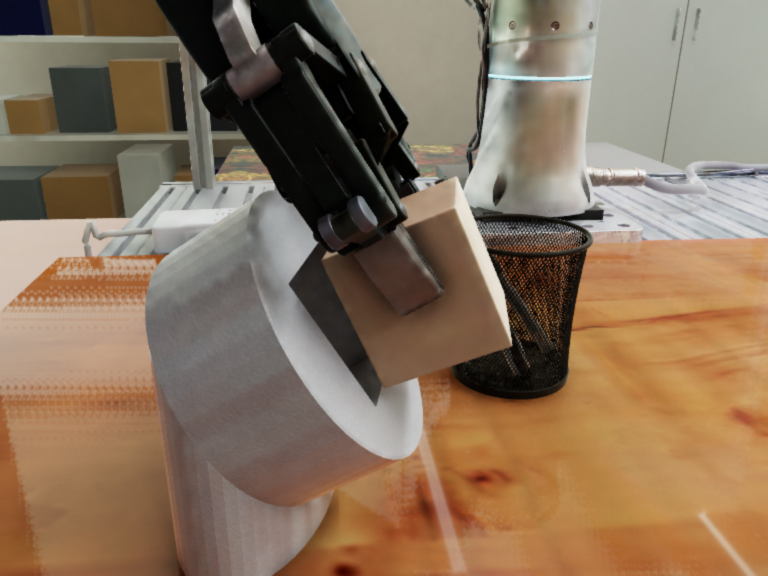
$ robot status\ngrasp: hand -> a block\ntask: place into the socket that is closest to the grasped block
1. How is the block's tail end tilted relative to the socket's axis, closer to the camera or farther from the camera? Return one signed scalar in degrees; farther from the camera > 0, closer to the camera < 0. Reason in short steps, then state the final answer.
If it were straight, the block would be seen about 70° from end-on
It's seen about 74° from end-on
Its tail end leans 74 - 70 = 4° farther from the camera, so its leading end points closer to the camera
Final answer: 4
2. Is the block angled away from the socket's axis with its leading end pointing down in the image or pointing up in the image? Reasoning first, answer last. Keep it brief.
Leading end at (363, 300)
50 mm back along its center line: (465, 262)
If it were straight, that would be at (457, 247)
The difference has a component of 16.4 px down in the image
At about 2.28 px/mm, that's 16.4 / 2.28 = 7.2 mm
Its tail end leans asin(7.2 / 50) = 8° that way, so its leading end points up in the image
Final answer: Up
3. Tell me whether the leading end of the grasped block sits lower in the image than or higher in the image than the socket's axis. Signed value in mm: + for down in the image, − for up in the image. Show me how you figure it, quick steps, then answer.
Leading end at (363, 300), socket at (346, 317)
Gap along the axis ≈ 9.7 mm
Pushed straight in, it lands at (345, 309)
Its miss has a component of 7.3 px up in the image
Scale that way ≈ 2.17 px/mm
Offset = 7.3 / 2.17 = 3.4 mm
Final answer: -3.4
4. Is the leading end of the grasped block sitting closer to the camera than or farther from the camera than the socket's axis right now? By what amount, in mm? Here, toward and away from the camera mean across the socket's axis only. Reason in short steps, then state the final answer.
Leading end at (363, 300), socket at (346, 317)
Gap along the axis ≈ 9.7 mm
Pushed straight in, it lands at (345, 309)
Its miss has a component of 3.4 px farther from the camera
Scale that way ≈ 0.79 px/mm
Offset = 3.4 / 0.79 = 4.3 mm
Final answer: 4.3 mm farther
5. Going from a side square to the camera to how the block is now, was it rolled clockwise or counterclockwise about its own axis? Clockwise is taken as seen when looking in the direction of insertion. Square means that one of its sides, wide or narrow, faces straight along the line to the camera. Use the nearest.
Counterclockwise
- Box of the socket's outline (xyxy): [288, 239, 392, 407]
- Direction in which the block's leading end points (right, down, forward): [-0.91, 0.34, 0.25]
